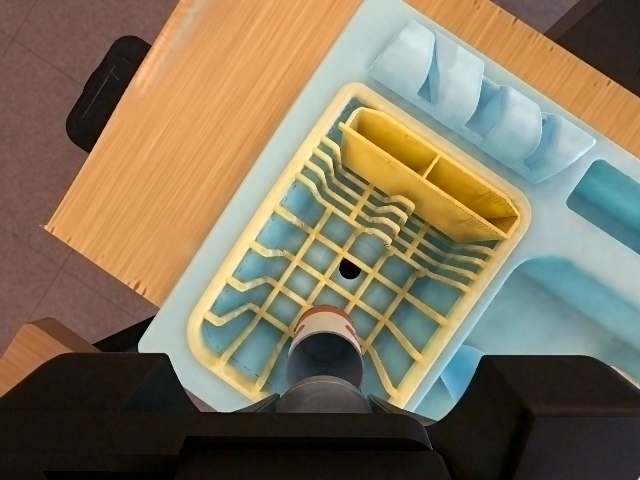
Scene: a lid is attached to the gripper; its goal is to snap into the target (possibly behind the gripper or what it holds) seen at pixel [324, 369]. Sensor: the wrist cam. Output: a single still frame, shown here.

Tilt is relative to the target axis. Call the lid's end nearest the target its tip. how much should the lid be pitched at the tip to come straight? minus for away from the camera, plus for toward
-12°
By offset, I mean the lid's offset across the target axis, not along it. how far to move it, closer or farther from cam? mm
closer, 8.8 mm
